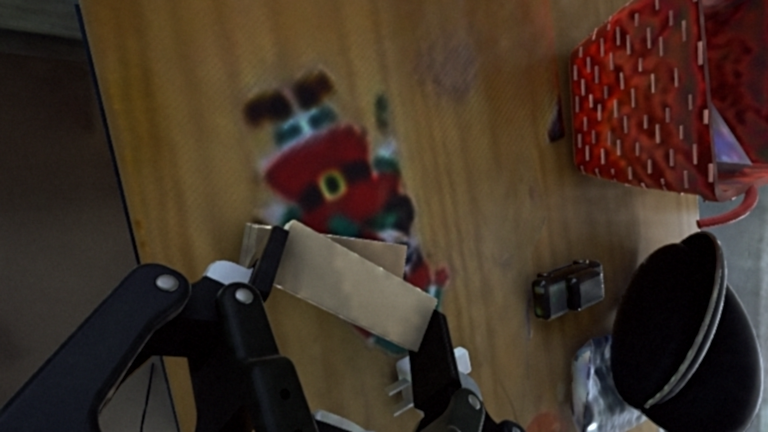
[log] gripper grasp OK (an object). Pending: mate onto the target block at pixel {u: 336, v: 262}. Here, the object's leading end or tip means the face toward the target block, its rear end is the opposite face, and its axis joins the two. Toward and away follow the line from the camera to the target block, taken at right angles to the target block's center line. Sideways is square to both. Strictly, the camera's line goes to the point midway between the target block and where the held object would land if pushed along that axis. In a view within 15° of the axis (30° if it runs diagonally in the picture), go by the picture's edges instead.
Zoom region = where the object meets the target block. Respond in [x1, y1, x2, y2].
[220, 142, 510, 432]
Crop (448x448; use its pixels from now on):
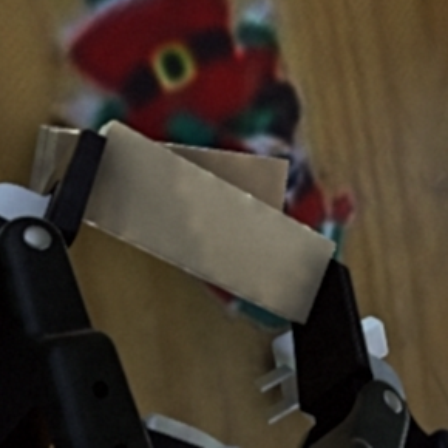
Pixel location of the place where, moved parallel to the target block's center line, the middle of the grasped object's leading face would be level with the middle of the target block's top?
(187, 221)
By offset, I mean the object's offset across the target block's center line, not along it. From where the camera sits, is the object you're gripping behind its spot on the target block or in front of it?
Behind
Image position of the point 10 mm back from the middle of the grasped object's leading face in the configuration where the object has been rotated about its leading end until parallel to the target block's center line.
(211, 233)
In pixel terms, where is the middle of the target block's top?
(180, 186)
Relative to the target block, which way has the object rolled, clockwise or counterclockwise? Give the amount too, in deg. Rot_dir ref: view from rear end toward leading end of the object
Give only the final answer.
22° clockwise
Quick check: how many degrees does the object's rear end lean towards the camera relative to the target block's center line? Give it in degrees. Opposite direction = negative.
6
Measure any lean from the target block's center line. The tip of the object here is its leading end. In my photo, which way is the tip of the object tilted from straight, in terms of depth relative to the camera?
Away from the camera
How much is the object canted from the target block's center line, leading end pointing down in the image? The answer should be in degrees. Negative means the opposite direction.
7
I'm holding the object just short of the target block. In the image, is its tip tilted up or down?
Down
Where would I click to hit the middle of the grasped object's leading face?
(197, 226)
